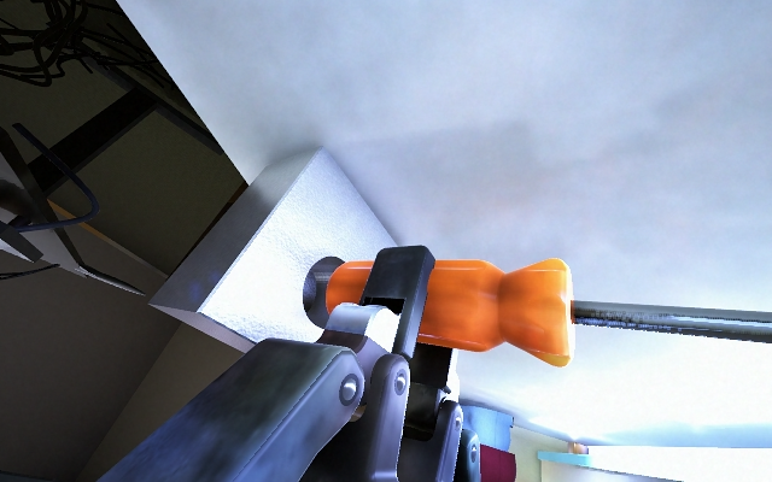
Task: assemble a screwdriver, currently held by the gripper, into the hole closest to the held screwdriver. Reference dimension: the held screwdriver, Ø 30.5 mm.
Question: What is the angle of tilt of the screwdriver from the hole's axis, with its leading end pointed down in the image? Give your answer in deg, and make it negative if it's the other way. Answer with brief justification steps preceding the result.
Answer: Leading end at x=346, y=294
50 mm back along its center line: x=448, y=302
If it were straight, that would be at x=448, y=300
The difference has a component of 1.9 px down in the image
At about 2.85 px/mm, that's 1.9 / 2.85 = 0.7 mm
Its rear end leans asin(0.7 / 50) = 1° that way, so its leading end points up in the image
Final answer: -1
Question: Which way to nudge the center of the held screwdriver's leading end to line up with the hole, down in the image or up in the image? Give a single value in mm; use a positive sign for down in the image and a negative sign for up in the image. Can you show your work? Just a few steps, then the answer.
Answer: Leading end at x=346, y=294, hole at x=331, y=292
Gap along the axis ≈ 2.9 mm
Pushed straight in, it lands at x=341, y=293
Its miss has a component of 1.4 px down in the image
Scale that way ≈ 2.24 px/mm
Offset = 1.4 / 2.24 = 0.6 mm
Final answer: -0.6
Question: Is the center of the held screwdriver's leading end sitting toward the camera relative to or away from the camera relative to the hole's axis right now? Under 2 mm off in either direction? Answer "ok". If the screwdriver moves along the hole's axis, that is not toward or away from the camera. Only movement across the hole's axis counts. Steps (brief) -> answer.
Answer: Leading end at x=346, y=294, hole at x=331, y=292
Gap along the axis ≈ 2.9 mm
Pushed straight in, it lands at x=341, y=293
Its miss has a component of 10.0 px away from the camera
Scale that way ≈ 1.57 px/mm
Offset = 10.0 / 1.57 = 6.4 mm
Final answer: away
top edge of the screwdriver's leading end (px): x=348, y=264
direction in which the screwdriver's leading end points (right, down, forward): [-0.81, 0.05, 0.58]
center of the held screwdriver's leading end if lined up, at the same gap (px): x=336, y=292
